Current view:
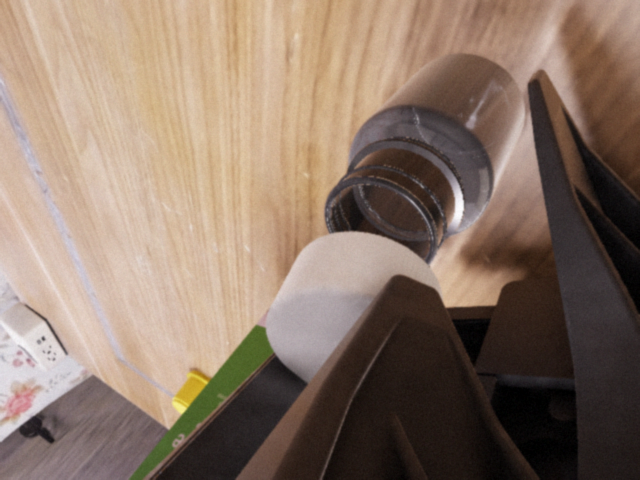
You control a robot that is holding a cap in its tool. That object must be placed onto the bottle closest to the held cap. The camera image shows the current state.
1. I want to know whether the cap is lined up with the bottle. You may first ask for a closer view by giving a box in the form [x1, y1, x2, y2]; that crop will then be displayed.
[240, 100, 510, 370]
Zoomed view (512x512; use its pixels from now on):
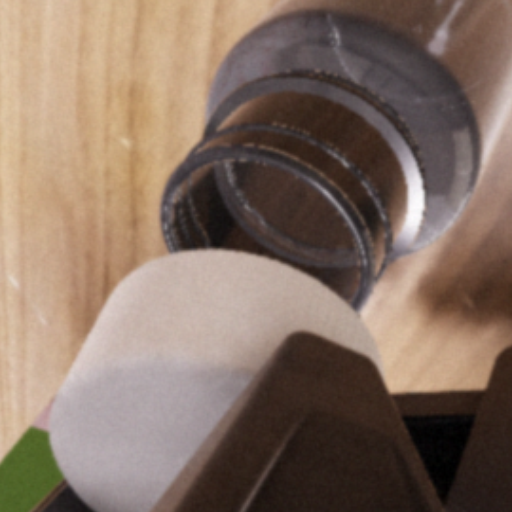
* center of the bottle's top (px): (258, 250)
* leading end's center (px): (236, 365)
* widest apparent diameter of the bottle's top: 237 px
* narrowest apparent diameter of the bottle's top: 166 px
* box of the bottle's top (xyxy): [157, 148, 373, 339]
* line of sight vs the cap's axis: 46°
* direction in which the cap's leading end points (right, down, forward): [0.30, -0.60, 0.74]
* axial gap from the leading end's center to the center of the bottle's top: 18 mm
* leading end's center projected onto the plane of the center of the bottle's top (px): (289, 282)
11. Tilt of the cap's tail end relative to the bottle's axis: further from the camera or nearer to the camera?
nearer
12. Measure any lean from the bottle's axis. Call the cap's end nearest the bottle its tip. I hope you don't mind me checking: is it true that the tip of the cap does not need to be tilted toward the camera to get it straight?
No
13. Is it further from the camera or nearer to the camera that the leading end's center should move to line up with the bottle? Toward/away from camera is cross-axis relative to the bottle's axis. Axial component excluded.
nearer
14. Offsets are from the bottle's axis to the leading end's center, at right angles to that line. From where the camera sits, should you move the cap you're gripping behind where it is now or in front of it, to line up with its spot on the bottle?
In front
